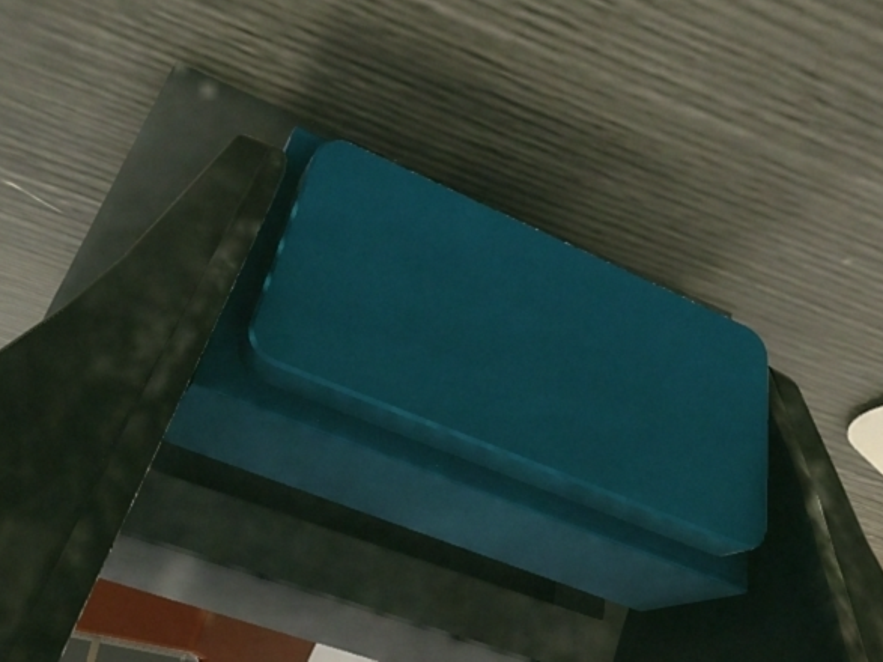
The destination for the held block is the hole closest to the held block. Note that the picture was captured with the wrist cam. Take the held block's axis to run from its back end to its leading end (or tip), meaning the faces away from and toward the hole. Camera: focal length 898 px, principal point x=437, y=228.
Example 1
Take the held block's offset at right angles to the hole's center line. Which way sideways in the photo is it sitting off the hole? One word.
left

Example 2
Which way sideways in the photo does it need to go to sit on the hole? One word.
right

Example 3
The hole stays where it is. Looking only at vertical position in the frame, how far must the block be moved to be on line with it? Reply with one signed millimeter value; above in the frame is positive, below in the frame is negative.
+2 mm

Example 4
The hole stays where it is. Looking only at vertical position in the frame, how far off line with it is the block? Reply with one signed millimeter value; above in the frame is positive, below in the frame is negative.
-2 mm
